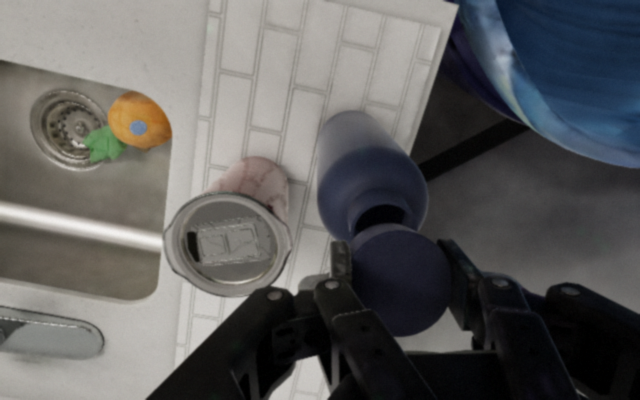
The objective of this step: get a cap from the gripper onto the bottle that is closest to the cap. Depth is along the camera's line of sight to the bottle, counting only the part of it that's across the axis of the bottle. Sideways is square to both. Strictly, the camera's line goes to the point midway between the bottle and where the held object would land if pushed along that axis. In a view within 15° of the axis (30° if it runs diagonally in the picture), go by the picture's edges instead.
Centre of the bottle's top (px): [384, 232]
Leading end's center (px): [387, 268]
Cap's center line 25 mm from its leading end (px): [398, 283]
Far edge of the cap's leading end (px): [403, 311]
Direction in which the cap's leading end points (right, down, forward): [0.00, -0.05, 1.00]
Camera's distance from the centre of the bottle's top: 21.2 cm
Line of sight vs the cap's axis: 16 degrees
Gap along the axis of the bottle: 34 mm
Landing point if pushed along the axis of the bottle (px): [376, 235]

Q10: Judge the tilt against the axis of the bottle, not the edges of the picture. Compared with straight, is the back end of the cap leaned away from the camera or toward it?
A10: Toward the camera

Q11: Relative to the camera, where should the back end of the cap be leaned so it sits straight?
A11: Away from the camera

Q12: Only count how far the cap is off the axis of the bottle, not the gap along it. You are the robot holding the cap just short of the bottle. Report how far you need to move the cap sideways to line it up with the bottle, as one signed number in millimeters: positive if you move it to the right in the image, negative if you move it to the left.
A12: +4 mm

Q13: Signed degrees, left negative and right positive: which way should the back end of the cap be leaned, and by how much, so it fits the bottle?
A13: -6°
